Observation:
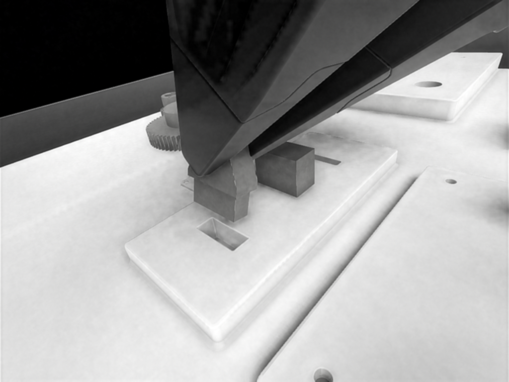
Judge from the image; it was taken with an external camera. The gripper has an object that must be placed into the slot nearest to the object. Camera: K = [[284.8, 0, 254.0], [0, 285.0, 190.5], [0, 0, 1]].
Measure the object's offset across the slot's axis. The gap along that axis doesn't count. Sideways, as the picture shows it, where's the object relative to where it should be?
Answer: Too far right
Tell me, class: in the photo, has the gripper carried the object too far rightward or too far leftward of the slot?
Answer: It has carried it too far rightward.
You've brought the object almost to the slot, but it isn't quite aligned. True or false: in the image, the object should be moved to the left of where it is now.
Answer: True
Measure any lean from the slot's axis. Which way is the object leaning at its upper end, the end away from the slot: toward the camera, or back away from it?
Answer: Back away from it
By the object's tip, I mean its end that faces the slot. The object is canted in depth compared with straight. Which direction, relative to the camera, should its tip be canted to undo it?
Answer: Away from the camera
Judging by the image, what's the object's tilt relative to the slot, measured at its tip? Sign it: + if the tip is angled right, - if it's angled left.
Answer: -14°
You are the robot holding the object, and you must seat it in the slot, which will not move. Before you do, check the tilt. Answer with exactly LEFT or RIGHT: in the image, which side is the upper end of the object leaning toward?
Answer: RIGHT
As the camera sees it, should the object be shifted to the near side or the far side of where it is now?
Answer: the near side
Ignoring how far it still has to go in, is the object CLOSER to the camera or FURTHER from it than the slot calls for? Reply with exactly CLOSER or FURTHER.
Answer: FURTHER
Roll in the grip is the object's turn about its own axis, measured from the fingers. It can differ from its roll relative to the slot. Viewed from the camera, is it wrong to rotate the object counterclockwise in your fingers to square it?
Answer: Yes
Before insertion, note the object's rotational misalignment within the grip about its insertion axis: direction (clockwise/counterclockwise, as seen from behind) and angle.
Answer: Counterclockwise, 6°
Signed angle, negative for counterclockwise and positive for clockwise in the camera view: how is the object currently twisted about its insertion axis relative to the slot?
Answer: -5°
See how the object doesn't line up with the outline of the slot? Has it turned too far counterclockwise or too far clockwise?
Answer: counterclockwise
